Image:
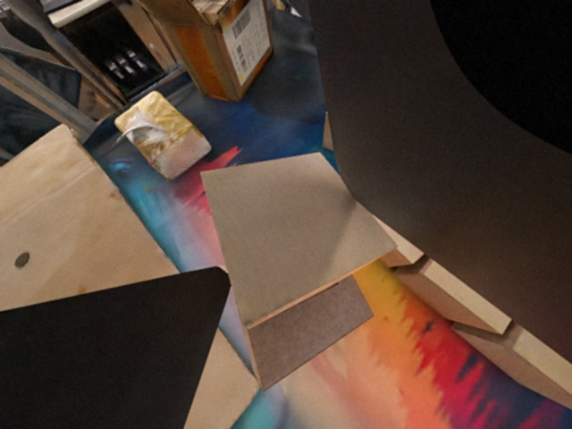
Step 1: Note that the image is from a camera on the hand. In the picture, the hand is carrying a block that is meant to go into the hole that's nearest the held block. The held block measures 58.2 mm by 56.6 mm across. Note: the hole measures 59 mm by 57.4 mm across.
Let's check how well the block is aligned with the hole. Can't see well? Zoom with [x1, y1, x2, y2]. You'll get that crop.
[140, 170, 350, 380]
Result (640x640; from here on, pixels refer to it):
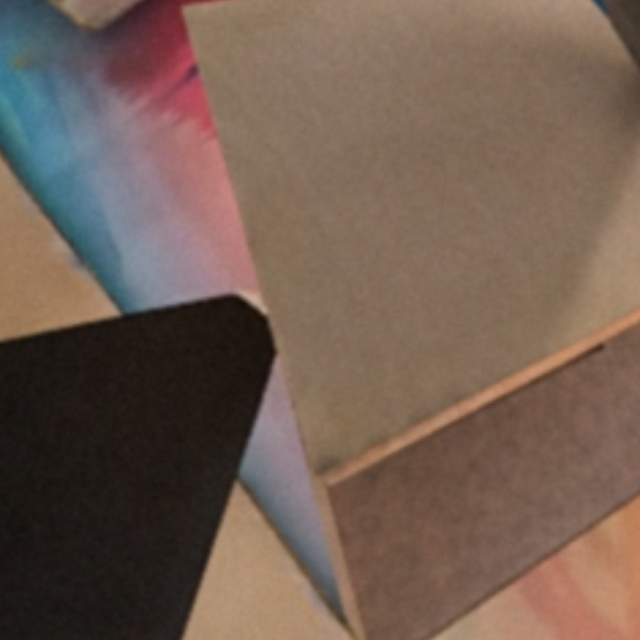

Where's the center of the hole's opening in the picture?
[457, 276]

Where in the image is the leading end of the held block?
[416, 276]

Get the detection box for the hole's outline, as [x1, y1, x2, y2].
[304, 150, 605, 460]

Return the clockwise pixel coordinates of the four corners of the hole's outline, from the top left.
[304, 202], [507, 150], [605, 348], [383, 460]

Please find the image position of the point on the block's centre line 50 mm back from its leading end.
[459, 155]

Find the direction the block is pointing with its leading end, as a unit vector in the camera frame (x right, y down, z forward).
[-0.16, 0.56, 0.81]

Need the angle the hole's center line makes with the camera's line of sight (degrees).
24°

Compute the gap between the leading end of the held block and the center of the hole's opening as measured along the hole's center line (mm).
10.1 mm

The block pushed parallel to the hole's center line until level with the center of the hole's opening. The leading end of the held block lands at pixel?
[406, 288]

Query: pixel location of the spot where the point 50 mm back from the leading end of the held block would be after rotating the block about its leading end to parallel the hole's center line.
[503, 179]

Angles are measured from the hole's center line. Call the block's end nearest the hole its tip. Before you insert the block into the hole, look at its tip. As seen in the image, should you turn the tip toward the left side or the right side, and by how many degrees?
The left side, 7 degrees

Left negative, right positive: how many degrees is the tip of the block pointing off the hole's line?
7°

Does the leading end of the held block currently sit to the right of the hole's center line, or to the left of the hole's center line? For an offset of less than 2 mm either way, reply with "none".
left

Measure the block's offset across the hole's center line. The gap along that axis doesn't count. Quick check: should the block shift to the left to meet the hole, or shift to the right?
It should shift to the right.

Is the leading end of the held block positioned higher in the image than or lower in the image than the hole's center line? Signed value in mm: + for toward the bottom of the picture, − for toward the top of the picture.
3.8

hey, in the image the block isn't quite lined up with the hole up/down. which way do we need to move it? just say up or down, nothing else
up

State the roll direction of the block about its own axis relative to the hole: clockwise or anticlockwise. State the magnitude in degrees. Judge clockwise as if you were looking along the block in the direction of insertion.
anticlockwise, 1°

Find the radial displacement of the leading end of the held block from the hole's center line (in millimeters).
13.1 mm
